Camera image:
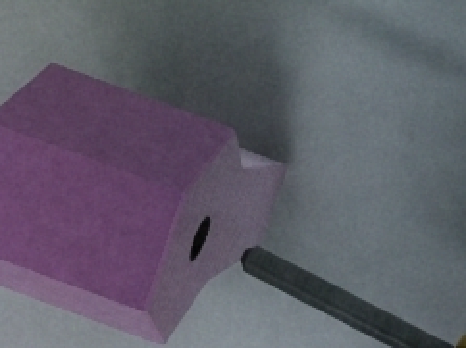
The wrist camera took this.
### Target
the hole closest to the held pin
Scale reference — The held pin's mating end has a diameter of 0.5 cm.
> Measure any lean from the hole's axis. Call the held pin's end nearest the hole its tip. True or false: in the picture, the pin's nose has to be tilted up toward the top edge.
False

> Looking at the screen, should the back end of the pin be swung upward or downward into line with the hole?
upward

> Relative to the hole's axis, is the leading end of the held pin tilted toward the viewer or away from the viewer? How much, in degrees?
Away, 2°

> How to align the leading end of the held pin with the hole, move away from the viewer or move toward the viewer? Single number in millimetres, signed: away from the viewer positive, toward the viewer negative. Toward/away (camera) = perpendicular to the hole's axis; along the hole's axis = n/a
2

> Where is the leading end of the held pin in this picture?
(243, 254)

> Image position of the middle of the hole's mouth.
(199, 239)

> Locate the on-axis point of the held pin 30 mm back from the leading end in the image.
(401, 335)

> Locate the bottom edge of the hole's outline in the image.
(192, 258)

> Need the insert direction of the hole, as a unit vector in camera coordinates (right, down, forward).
[-0.94, -0.34, 0.02]

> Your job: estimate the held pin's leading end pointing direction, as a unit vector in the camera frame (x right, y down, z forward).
[-0.89, -0.45, 0.06]

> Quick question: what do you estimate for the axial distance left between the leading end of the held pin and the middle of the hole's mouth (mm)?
8 mm

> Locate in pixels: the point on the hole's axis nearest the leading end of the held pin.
(245, 255)

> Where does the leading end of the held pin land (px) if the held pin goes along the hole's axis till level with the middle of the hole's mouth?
(197, 238)
